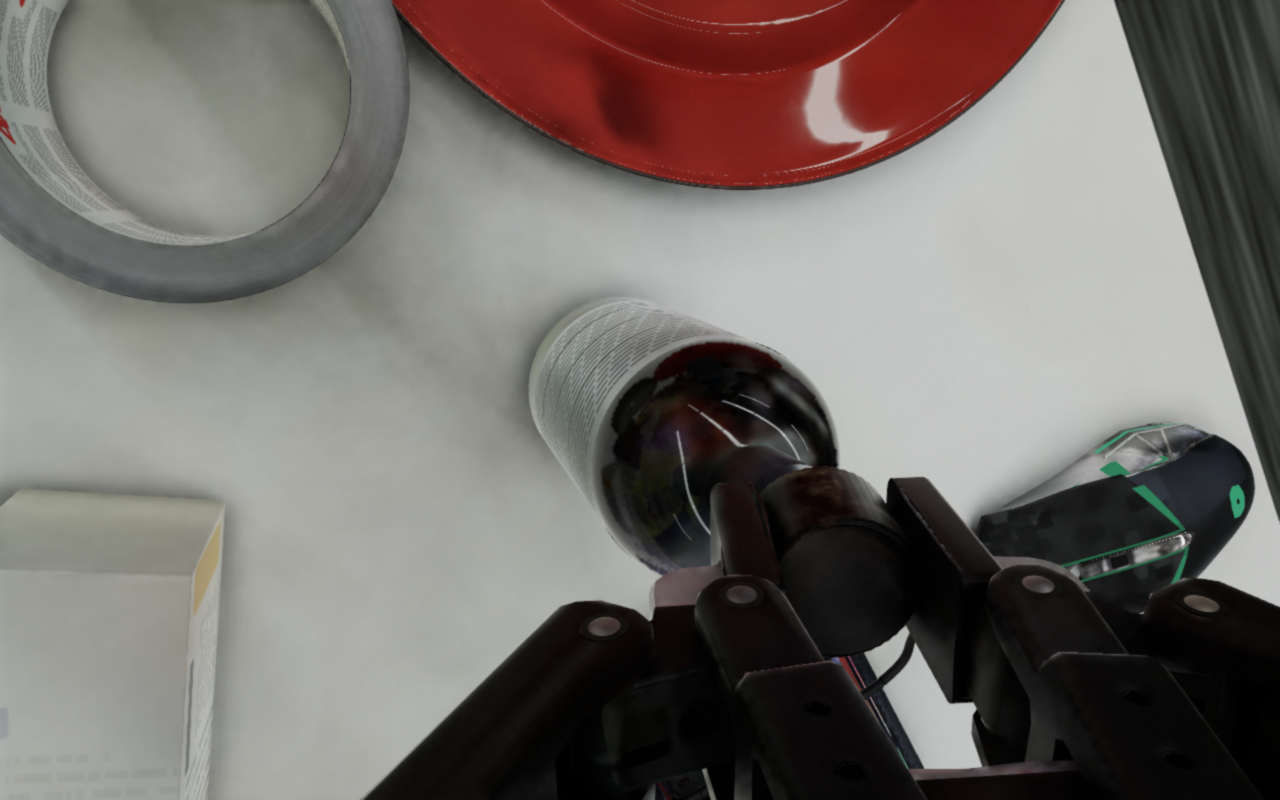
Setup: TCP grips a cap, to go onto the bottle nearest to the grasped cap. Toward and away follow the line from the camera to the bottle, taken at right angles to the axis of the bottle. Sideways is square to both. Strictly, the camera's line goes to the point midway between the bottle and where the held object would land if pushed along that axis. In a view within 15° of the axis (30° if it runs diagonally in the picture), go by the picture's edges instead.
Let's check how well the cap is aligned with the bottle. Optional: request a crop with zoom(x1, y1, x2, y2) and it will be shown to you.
zoom(650, 380, 910, 640)
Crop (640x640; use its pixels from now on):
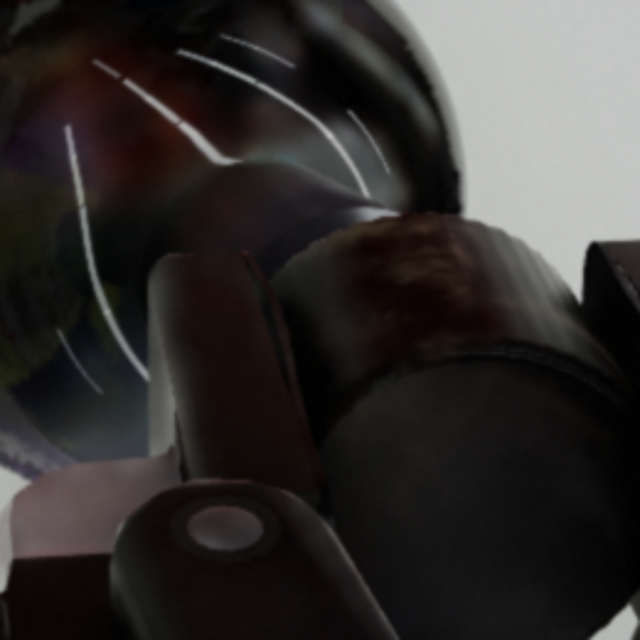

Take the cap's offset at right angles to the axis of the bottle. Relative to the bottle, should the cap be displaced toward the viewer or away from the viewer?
Away from the viewer

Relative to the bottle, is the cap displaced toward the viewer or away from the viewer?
Toward the viewer

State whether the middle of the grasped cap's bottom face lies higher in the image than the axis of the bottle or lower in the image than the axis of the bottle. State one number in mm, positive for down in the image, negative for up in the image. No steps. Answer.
-0.9

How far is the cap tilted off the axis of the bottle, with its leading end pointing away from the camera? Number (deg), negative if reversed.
+6.8

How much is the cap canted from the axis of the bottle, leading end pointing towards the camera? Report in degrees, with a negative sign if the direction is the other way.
-6.8

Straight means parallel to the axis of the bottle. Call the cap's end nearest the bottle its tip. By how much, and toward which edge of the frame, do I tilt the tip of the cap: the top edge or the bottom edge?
15.0° toward the bottom edge

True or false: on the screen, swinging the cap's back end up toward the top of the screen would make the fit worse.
False

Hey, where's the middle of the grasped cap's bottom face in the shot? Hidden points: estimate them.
(407, 375)

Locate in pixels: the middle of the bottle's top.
(345, 342)

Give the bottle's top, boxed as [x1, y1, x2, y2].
[214, 206, 473, 474]

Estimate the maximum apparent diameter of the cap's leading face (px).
369 px

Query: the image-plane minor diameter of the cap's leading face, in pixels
315 px

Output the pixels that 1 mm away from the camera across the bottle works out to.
11.0

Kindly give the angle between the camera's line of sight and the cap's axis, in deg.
30.9°

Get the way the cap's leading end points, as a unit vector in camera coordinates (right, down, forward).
[-0.03, -0.35, 0.94]

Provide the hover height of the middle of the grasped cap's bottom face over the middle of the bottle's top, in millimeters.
11.5 mm

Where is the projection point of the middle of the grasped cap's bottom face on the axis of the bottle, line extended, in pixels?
(412, 395)

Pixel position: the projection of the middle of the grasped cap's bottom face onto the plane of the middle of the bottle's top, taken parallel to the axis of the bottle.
(339, 324)
